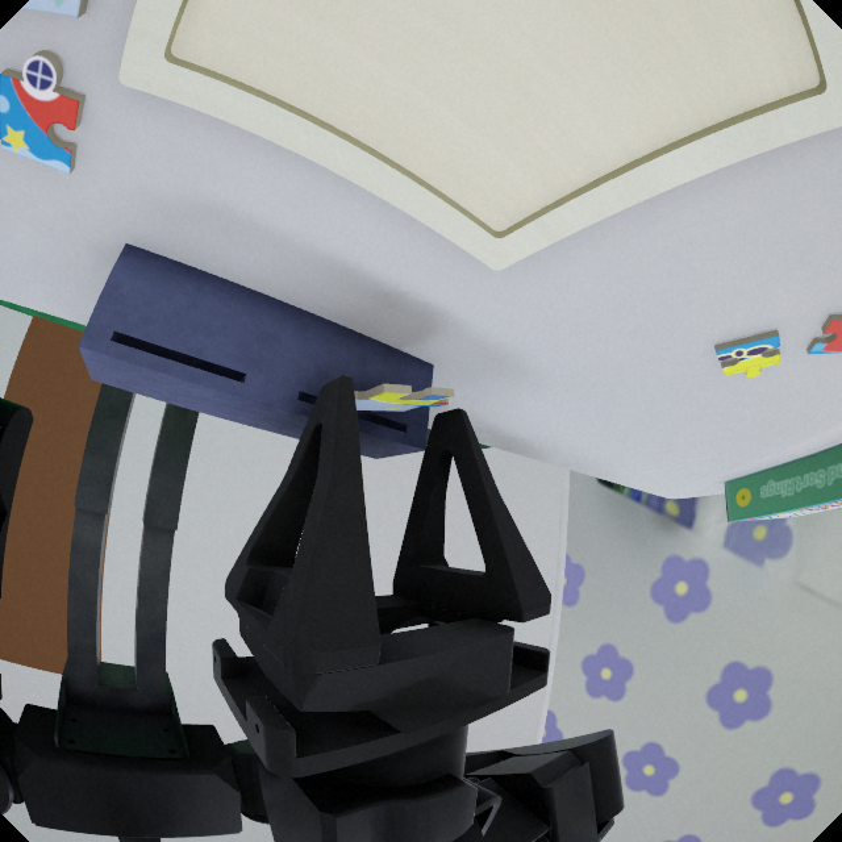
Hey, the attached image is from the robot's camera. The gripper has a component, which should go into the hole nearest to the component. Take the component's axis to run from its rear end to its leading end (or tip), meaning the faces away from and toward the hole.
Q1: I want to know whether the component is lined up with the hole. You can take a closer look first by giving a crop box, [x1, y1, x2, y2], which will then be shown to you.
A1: [230, 270, 480, 520]
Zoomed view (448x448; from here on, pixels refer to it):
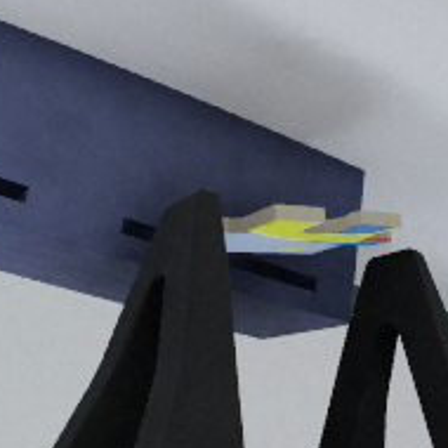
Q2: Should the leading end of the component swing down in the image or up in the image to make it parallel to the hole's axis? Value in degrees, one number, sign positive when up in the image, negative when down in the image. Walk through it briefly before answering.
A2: Leading end at (255, 246)
20 mm back along its center line: (314, 226)
If it were straight, that would be at (313, 225)
The difference has a component of 1.2 px down in the image
At about 5.39 px/mm, that's 1.2 / 5.39 = 0.2 mm
Its rear end leans asin(0.2 / 20) = 1° that way, so its leading end points up in the image
Final answer: -1
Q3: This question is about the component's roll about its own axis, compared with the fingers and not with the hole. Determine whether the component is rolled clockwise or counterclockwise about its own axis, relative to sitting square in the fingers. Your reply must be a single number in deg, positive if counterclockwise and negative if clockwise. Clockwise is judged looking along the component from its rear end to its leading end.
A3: 11
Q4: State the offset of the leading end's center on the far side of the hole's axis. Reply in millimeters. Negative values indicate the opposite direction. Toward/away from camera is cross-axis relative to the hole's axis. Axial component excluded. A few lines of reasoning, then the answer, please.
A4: Leading end at (255, 246), hole at (226, 257)
Gap along the axis ≈ 6.5 mm
Pushed straight in, it lands at (240, 252)
Its miss has a component of 14.8 px farther from the camera
Scale that way ≈ 3.94 px/mm
Offset = 14.8 / 3.94 = 3.8 mm
Final answer: 3.8
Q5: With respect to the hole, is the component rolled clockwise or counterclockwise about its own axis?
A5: counterclockwise
